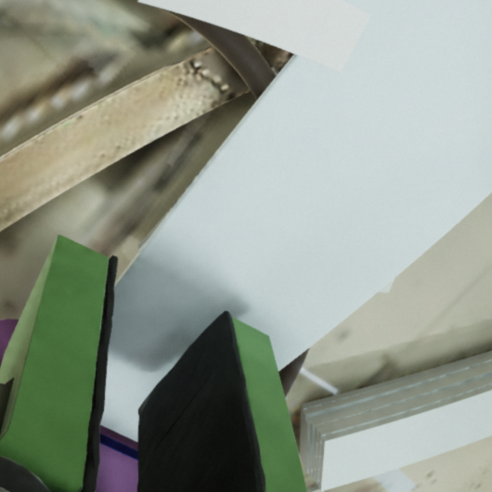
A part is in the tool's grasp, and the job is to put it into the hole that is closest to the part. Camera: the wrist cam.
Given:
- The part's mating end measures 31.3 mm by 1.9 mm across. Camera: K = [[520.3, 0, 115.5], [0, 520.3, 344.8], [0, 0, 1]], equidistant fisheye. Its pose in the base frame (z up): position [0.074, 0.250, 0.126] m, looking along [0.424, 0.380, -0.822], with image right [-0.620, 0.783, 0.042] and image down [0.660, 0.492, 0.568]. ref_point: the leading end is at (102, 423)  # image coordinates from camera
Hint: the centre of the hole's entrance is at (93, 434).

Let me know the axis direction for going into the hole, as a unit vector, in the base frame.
[1.00, 0.00, 0.00]

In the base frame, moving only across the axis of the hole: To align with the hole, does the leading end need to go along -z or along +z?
+z

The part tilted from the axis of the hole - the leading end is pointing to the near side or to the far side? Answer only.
Far side

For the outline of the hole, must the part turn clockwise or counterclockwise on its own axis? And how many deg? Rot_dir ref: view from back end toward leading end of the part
Counterclockwise, 7°

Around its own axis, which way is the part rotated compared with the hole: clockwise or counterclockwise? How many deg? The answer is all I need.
Clockwise, 7°

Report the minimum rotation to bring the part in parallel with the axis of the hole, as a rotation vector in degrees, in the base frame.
[0, -15, -9]

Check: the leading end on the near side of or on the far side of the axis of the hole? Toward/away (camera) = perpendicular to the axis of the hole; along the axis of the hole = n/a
Far side

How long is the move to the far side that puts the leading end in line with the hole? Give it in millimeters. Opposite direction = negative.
-2.1

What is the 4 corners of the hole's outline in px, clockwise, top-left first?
(25, 397), (151, 457), (152, 466), (25, 407)

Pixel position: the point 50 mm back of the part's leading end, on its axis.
(267, 258)

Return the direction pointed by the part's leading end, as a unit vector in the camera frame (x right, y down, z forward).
[-0.48, 0.56, 0.67]

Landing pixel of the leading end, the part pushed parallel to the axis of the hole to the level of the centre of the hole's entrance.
(96, 429)
